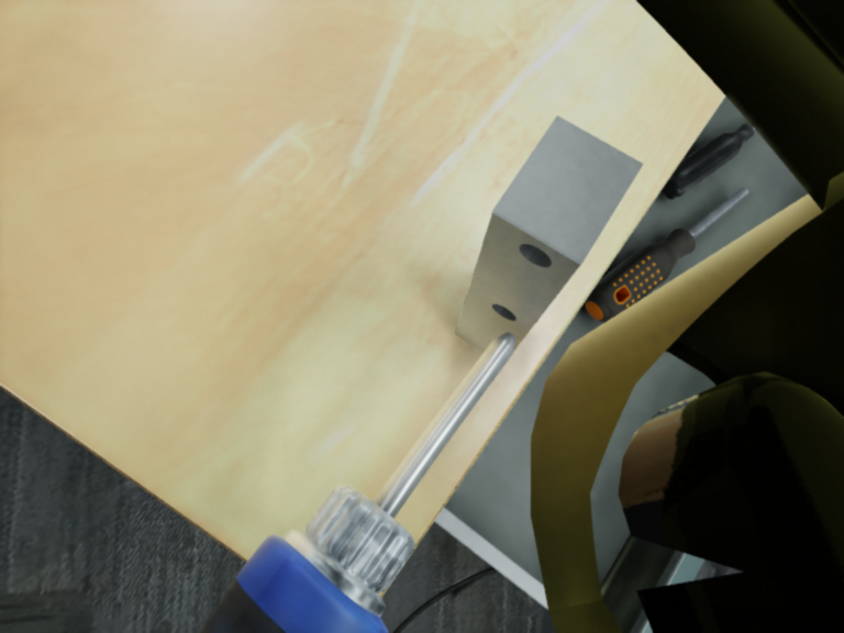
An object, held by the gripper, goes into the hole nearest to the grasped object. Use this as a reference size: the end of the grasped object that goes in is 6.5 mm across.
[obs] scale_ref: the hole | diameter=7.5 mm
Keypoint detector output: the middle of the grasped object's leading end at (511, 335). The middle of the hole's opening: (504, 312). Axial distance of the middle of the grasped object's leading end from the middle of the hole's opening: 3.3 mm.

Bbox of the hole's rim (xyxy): [492, 304, 516, 320]
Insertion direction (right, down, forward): [0.55, -0.80, 0.25]
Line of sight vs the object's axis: 68°
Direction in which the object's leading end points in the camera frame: [0.60, -0.73, 0.32]
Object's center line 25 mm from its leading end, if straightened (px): (462, 412)
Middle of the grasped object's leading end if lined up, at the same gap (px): (497, 322)
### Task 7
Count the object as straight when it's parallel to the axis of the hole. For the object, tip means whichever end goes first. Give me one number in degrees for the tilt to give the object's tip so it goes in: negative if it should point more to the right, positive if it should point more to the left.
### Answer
+4°
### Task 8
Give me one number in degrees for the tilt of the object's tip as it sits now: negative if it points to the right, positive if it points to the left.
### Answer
-4°
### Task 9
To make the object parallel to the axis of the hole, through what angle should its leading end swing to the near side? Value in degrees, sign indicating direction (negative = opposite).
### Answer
+5
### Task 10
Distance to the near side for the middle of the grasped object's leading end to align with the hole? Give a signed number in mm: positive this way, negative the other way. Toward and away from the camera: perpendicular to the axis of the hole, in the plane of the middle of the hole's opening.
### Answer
+3.9
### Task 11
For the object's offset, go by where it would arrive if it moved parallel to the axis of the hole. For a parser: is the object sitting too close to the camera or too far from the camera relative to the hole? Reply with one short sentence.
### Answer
It is too far from the camera.
